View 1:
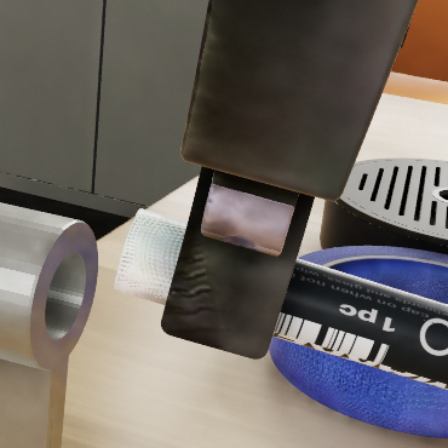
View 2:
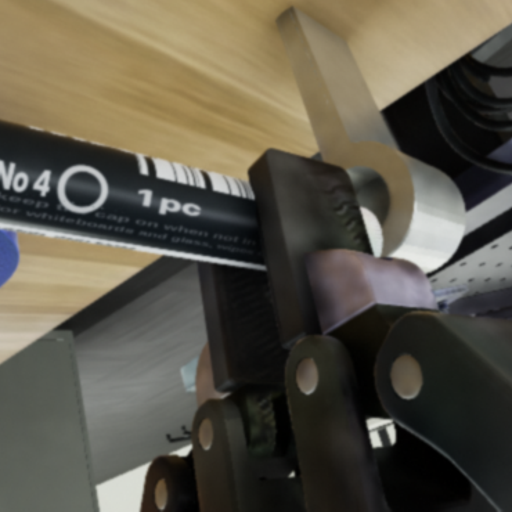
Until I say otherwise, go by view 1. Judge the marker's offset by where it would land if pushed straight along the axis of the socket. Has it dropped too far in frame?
No
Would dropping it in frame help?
Yes
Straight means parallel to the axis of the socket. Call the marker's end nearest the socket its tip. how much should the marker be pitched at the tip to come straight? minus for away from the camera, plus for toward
-15°
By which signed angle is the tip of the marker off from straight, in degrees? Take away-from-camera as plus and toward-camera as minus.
-15°
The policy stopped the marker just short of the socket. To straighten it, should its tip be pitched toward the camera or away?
Its tip should be pitched away from the camera.
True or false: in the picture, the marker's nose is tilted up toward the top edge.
True
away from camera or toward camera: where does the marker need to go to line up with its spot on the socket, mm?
away from camera, 8.5 mm
